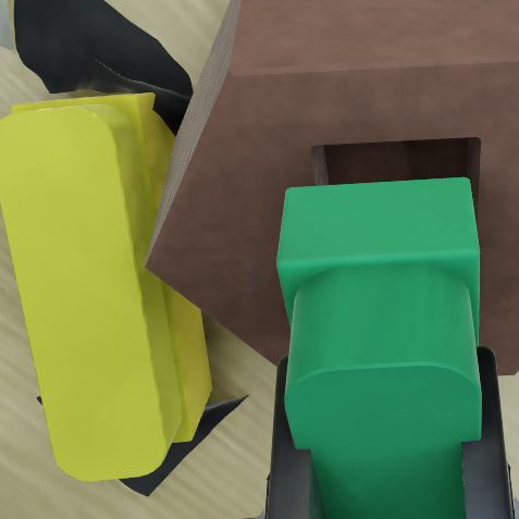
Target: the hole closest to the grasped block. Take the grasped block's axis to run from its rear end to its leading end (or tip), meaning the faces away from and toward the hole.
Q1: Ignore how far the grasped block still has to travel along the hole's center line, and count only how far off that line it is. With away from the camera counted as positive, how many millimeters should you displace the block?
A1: 10 mm
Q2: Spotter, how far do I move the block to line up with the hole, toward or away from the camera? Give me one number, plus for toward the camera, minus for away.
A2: -10 mm
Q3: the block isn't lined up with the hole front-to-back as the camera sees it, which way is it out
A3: forward, toward the camera
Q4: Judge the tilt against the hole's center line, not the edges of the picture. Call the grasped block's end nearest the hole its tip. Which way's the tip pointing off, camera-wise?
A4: Away from the camera.
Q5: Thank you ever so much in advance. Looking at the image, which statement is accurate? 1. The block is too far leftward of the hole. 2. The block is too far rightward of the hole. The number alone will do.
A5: 1
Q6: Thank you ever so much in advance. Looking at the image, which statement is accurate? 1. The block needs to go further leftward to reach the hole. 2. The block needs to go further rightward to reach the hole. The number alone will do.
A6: 2
